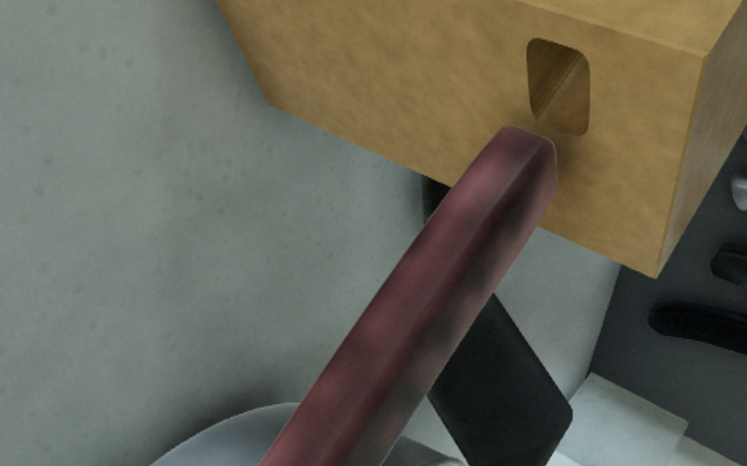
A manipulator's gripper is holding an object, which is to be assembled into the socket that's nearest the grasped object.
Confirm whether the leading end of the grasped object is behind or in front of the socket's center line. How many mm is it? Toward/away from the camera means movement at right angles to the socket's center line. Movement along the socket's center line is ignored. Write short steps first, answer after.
Leading end at (538, 147), socket at (558, 89)
Gap along the axis ≈ 12.7 mm
Pushed straight in, it lands at (579, 88)
Its miss has a component of 12.5 px toward the viewer
Scale that way ≈ 3.82 px/mm
Offset = 12.5 / 3.82 = 3.3 mm
So: In front, 3.3 mm

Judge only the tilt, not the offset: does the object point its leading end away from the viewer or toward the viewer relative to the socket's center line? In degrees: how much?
Toward, 4°

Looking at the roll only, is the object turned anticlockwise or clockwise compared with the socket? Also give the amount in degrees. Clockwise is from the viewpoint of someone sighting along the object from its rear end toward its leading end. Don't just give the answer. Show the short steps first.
Across its leading end, its midline runs from (515, 138) to (562, 158)
Matched to the socket, that would run from (515, 138) to (562, 158)
So it's rolled about 0°
So: 0°
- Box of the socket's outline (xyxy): [526, 38, 590, 136]
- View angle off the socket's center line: 55°
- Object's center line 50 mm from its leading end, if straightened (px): (348, 424)
